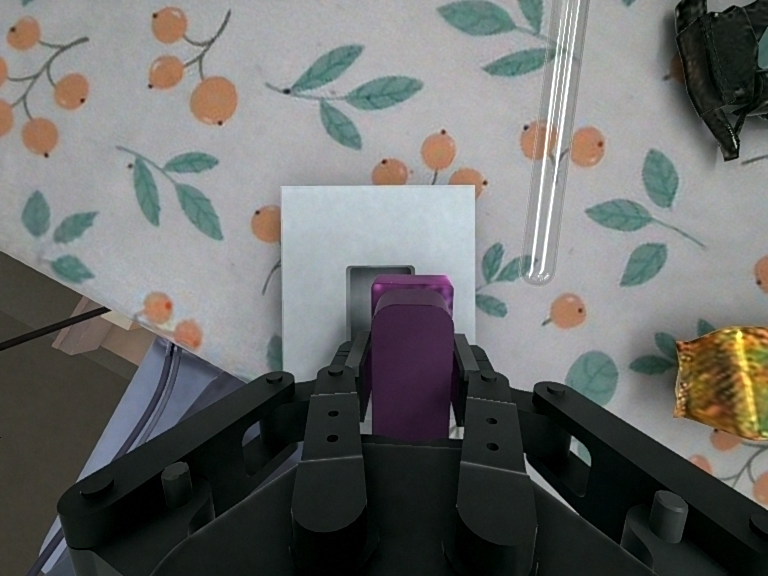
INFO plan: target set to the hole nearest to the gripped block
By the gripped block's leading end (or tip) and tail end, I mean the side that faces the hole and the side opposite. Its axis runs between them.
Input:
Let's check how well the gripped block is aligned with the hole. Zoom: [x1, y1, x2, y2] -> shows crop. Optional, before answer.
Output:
[280, 190, 530, 440]
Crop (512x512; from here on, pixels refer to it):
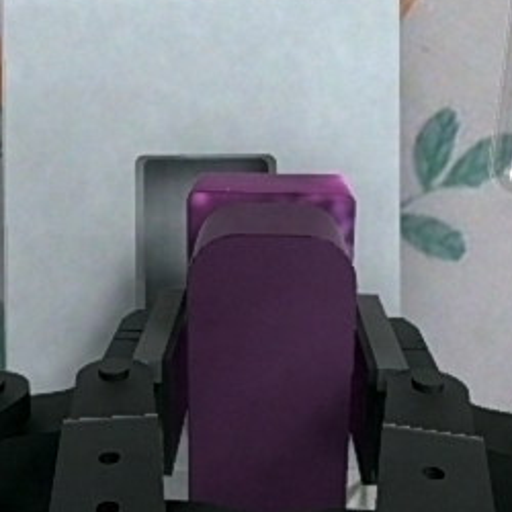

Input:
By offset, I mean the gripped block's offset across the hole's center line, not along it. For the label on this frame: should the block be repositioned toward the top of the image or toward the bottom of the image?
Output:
Top

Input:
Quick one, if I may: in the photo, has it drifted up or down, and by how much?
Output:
Down, 3.0 mm

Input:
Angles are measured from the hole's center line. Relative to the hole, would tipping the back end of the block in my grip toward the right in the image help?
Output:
Yes

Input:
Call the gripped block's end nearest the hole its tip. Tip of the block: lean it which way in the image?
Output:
Left

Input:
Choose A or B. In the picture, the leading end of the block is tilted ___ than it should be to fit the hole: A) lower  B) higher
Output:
B

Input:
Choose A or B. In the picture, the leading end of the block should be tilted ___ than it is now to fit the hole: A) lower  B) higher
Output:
A

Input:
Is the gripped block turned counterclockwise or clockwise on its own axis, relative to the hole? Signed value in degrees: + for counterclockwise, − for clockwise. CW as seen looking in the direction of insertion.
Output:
-1

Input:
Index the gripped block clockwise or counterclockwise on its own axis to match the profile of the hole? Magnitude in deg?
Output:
1° counterclockwise

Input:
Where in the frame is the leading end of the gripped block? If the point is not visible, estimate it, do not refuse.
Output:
(267, 310)

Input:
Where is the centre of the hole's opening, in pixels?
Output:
(206, 288)

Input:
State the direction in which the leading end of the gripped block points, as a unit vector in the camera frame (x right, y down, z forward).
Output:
[0.07, -0.24, 0.97]

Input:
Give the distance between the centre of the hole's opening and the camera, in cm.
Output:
17.9 cm

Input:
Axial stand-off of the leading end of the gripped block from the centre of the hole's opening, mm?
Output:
Hard to tell from nearly end-on: probably 4 to 23 mm. A look from the side would help.

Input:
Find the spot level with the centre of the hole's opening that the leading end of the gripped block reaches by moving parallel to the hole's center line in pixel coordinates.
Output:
(262, 300)

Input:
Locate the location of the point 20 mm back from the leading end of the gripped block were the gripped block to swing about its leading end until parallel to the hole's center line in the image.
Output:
(275, 327)
